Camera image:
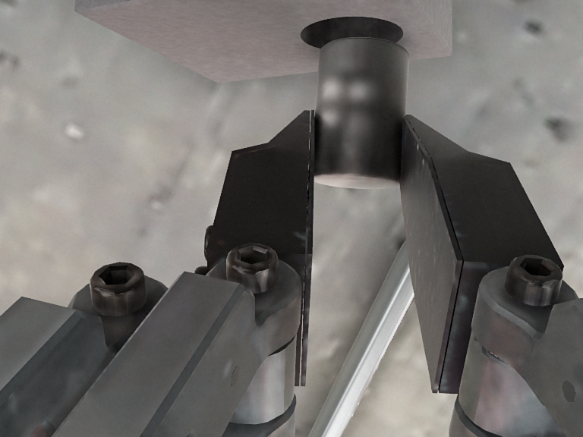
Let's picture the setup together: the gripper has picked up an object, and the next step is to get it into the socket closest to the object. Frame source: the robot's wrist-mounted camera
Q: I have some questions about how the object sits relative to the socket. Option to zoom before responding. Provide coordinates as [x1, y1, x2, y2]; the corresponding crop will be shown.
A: [230, 0, 520, 290]
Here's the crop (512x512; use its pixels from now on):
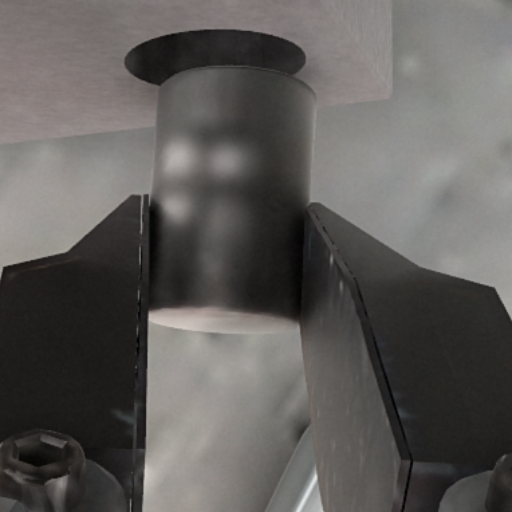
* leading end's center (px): (237, 91)
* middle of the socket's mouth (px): (214, 62)
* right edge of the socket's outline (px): (306, 60)
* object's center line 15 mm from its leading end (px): (227, 228)
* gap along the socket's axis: 1.2 mm
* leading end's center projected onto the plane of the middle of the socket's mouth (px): (237, 80)
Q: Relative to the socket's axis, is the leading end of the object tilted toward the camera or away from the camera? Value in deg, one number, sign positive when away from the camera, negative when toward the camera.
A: 1
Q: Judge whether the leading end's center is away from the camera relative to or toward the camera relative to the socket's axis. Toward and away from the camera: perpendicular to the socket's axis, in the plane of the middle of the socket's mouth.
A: away
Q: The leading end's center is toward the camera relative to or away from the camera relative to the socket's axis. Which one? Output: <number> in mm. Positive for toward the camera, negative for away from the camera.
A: -5.6
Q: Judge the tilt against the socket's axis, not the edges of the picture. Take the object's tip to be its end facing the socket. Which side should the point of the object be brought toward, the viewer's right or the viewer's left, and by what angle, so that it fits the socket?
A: The viewer's left, 4°
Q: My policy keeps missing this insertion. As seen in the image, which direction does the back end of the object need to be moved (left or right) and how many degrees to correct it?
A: Right, 4 degrees
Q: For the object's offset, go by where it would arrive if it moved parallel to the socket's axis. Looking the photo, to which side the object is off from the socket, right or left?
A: Right
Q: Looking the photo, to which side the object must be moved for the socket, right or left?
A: Left
